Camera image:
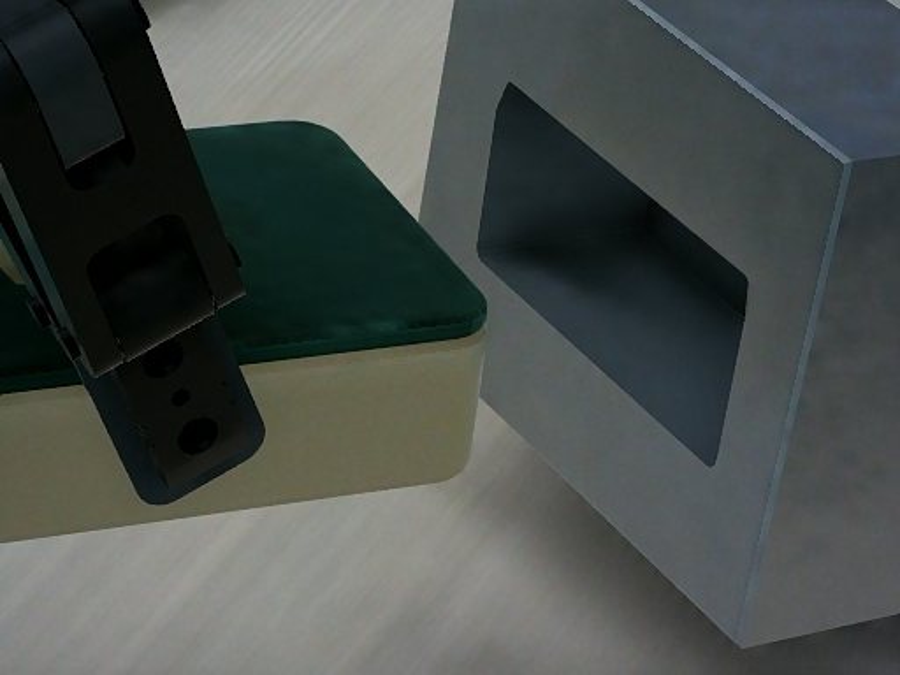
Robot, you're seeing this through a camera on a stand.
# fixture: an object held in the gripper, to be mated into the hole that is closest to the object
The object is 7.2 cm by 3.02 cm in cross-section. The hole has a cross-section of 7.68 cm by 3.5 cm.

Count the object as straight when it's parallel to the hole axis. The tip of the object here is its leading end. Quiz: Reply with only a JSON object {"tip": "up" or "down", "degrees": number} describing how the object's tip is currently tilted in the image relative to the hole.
{"tip": "down", "degrees": 2}
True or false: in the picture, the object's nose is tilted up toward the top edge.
False
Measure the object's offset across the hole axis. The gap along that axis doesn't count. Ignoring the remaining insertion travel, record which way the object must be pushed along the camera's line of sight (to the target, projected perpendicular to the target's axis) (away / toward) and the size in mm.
Toward, 12.8 mm
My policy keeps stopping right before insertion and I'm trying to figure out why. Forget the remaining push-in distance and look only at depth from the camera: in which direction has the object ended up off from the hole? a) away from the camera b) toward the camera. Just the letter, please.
a
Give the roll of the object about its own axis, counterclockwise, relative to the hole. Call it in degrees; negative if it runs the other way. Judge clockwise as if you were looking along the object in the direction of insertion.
-1
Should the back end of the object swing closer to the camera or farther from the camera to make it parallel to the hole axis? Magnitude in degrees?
3° closer
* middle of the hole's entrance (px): (604, 267)
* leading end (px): (403, 287)
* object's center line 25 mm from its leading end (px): (267, 303)
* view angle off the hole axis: 57°
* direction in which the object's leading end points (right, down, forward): [0.88, -0.11, 0.46]
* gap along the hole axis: 0.0316 m
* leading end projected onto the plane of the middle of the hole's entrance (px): (562, 264)
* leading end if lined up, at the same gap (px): (444, 291)
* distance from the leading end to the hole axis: 0.0129 m
